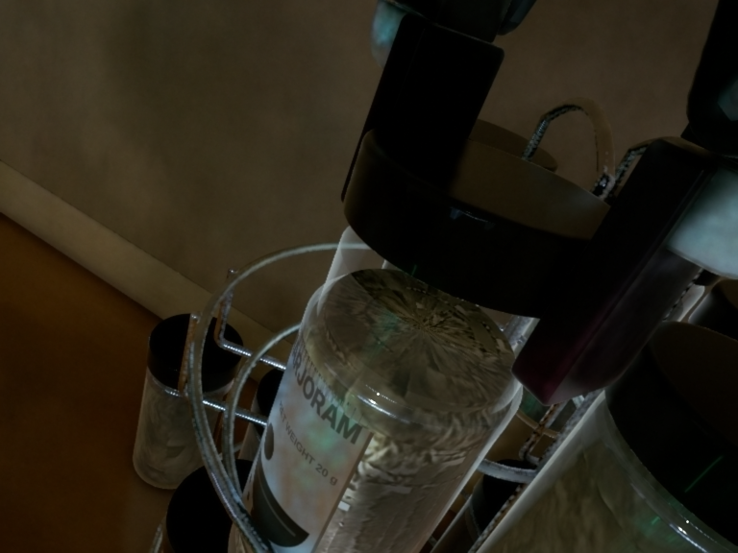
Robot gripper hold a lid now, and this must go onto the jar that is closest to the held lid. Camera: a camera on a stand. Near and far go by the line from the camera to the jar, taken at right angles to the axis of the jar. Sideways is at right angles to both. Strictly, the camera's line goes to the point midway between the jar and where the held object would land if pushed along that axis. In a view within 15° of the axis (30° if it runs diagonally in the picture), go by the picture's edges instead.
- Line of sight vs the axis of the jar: 58°
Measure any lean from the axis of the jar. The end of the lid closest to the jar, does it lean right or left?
It leans right.
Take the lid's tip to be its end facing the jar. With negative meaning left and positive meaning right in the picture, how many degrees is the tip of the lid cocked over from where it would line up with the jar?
3°
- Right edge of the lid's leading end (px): (596, 294)
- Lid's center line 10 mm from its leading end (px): (491, 188)
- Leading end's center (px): (468, 241)
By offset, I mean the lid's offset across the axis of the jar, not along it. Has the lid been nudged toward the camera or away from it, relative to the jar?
Away from it
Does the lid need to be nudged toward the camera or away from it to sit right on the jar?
Toward it
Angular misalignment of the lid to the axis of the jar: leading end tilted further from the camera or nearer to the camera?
Nearer
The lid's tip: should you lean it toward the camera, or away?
away
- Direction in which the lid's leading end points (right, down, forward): [-0.29, 0.84, 0.46]
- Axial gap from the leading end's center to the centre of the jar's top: 1.77 cm
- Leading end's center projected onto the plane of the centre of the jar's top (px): (429, 320)
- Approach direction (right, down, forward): [-0.32, 0.80, 0.50]
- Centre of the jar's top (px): (423, 326)
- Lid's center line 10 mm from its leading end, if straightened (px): (494, 190)
